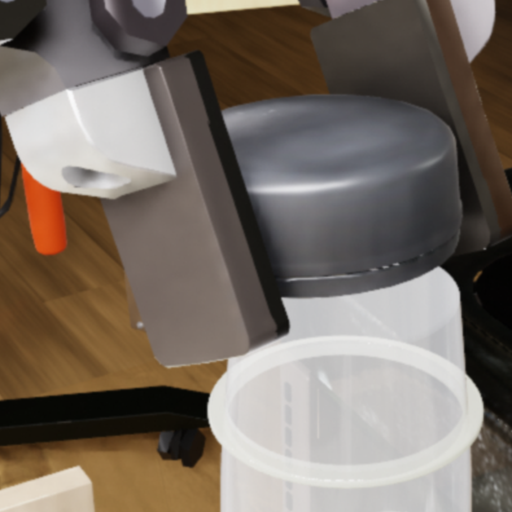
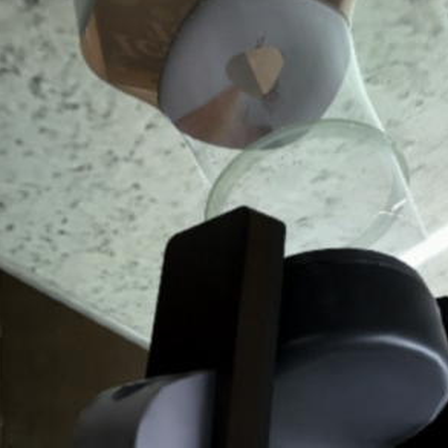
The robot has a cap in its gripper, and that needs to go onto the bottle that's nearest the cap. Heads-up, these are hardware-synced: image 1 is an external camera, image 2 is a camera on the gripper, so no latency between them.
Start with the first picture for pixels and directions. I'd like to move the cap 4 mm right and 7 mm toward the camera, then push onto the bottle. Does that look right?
Not yet. Swing the cap's back end 5° toward the camera, pivoting on its leading end. Then make that move, and guide it straight on.
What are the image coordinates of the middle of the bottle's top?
[345, 291]
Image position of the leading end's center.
[314, 243]
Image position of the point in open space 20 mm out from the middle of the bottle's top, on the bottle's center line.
[345, 156]
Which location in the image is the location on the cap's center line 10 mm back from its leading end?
[311, 174]
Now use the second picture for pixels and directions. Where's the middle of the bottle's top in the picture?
[346, 280]
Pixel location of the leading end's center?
[314, 324]
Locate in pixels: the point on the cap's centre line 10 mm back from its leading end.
[328, 377]
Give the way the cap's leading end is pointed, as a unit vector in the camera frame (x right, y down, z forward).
[-0.16, -0.67, 0.72]
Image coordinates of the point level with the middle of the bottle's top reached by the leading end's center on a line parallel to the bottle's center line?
[308, 306]
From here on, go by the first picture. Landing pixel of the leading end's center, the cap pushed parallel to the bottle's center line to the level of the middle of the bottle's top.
[314, 267]
